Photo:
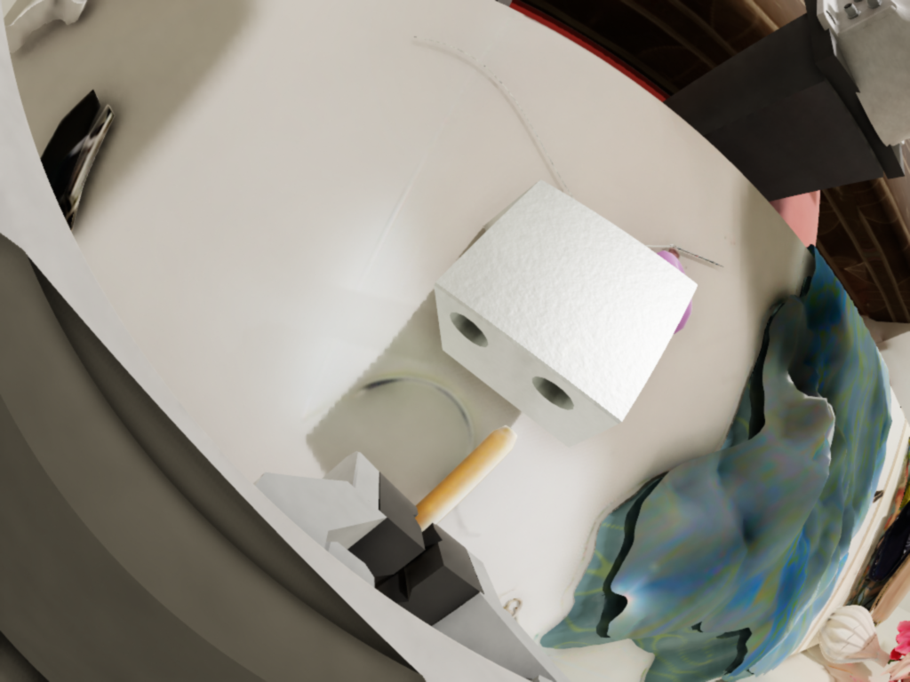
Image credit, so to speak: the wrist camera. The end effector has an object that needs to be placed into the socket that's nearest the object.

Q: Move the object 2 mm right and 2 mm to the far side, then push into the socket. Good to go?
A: No. That move goes the wrong way. Swing the object's back end 5.3° right, pivoting on its leading end. Shift the object 2 mm right and 2 mm to the near side. Then slide it straight in.

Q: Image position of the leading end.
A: [511, 431]

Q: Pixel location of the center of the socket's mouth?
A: [552, 393]

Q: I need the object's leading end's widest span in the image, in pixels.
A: 23 px

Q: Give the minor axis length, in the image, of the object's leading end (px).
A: 5 px

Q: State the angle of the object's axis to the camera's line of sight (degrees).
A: 78.6°

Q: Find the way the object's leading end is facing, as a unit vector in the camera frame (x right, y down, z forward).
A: [0.71, -0.66, 0.26]

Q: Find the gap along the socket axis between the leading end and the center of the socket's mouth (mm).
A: 10 mm

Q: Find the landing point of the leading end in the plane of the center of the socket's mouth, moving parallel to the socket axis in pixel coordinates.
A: [543, 390]
